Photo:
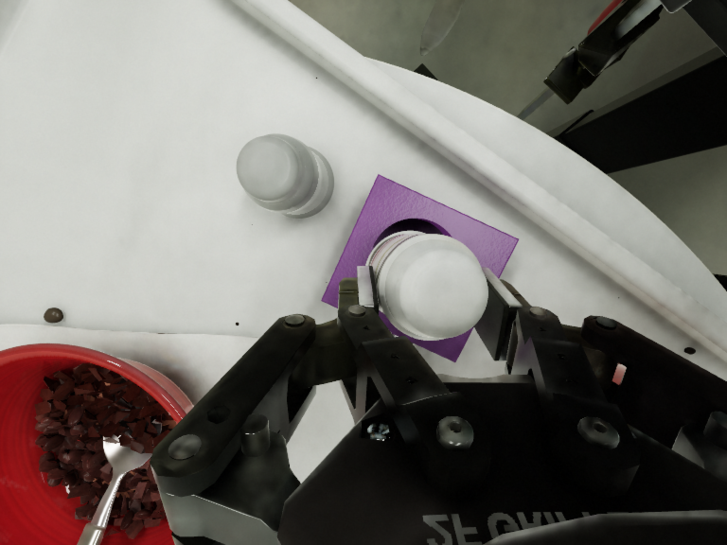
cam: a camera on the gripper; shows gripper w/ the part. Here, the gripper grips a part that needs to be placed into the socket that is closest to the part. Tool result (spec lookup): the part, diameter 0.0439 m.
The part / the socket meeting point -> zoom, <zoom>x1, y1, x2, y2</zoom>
<zoom>300, 150, 520, 370</zoom>
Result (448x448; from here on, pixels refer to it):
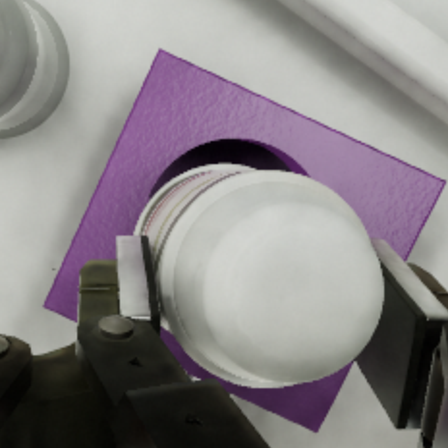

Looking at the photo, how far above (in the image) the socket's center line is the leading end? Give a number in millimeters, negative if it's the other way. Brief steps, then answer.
Leading end at [222, 256], socket at [233, 230]
Gap along the axis ≈ 6.6 mm
Pushed straight in, it lands at [220, 252]
Its miss has a component of 22.1 px toward the bottom of the picture
Scale that way ≈ 4.02 px/mm
Offset = 22.1 / 4.02 = 5.5 mm
Final answer: -5.5

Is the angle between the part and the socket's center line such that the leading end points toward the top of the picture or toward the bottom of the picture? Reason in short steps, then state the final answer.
Leading end at [222, 256]
50 mm back along its center line: [268, 280]
If it were straight, that would be at [238, 294]
The difference has a component of 13.6 px toward the top of the picture
At about 5.51 px/mm, that's 13.6 / 5.51 = 2.5 mm
Its tail end leans asin(2.5 / 50) = 3° that way, so its leading end points toward the bottom of the picture
Final answer: down

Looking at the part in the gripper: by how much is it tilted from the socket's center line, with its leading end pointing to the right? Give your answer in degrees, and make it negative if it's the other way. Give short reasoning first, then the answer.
Leading end at [222, 256]
50 mm back along its center line: [268, 280]
If it were straight, that would be at [238, 294]
The difference has a component of 30.1 px to the right
At about 5.62 px/mm, that's 30.1 / 5.62 = 5.4 mm
Its tail end leans asin(5.4 / 50) = 6° that way, so its leading end points to the left
Final answer: -6

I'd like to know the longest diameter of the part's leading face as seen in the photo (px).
184 px

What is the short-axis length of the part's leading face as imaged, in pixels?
180 px

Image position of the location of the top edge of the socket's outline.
[235, 138]

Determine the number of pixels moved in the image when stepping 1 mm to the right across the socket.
4.1

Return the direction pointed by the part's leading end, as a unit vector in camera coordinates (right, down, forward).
[-0.05, -0.08, 1.00]

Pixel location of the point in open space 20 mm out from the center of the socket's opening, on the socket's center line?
[240, 239]

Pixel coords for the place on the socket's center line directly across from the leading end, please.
[235, 233]
